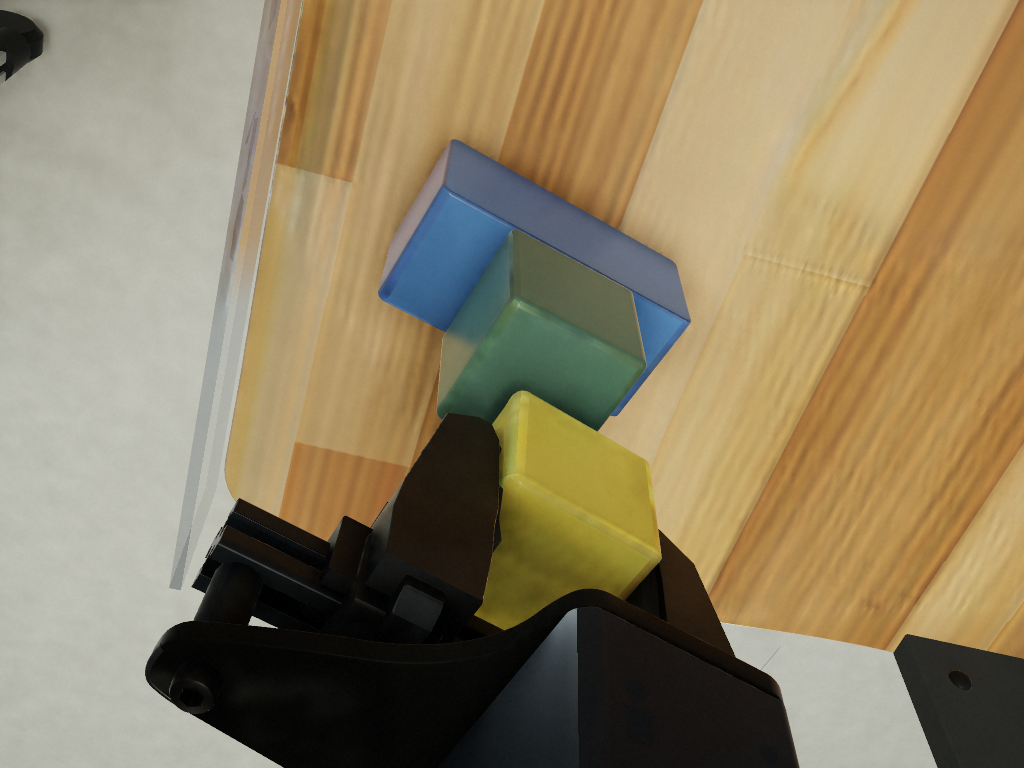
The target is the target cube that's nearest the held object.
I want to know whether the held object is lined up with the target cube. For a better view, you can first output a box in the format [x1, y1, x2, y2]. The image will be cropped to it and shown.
[300, 230, 750, 680]
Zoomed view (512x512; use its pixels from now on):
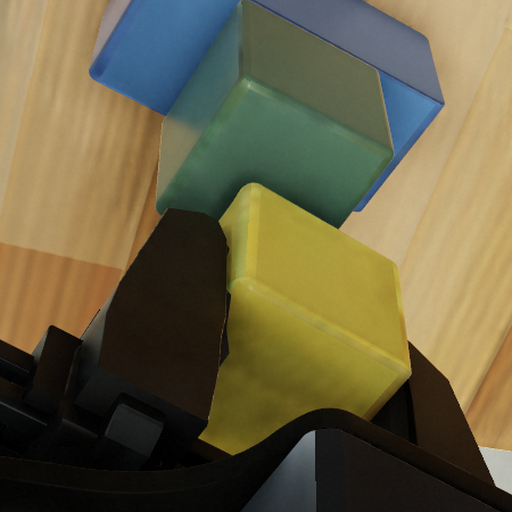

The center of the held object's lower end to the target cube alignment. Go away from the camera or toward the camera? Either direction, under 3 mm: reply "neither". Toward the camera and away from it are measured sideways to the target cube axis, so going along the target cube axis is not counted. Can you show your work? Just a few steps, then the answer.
Leading end at (275, 286), target cube at (273, 186)
Gap along the axis ≈ 9.1 mm
Pushed straight on, it lands at (274, 253)
Its miss has a component of 66.7 px away from the camera
Scale that way ≈ 4.89 px/mm
Offset = 66.7 / 4.89 = 13.6 mm
Answer: toward

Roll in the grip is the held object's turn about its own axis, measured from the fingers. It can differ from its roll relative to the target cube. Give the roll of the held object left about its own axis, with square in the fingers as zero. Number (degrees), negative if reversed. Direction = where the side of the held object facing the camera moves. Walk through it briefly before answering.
Across its leading end, its midline runs from (198, 242) to (350, 328)
Square in the fingers, that would run from (197, 244) to (351, 326)
So it's rolled about 1° right
Answer: -1

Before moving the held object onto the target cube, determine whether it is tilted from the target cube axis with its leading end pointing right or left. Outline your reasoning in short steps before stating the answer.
Leading end at (275, 286)
20 mm back along its center line: (273, 360)
If it were straight, that would be at (278, 368)
The difference has a component of 5.2 px left
At about 6.65 px/mm, that's 5.2 / 6.65 = 0.8 mm
Its back end leans asin(0.8 / 20) = 2° that way, so its leading end points right
Answer: right

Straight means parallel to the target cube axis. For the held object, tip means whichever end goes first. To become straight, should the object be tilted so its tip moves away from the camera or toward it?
It should be tilted so its tip moves toward the camera.

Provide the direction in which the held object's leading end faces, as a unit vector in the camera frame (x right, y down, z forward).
[0.04, -0.48, 0.88]

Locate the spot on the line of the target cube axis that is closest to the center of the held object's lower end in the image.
(274, 218)
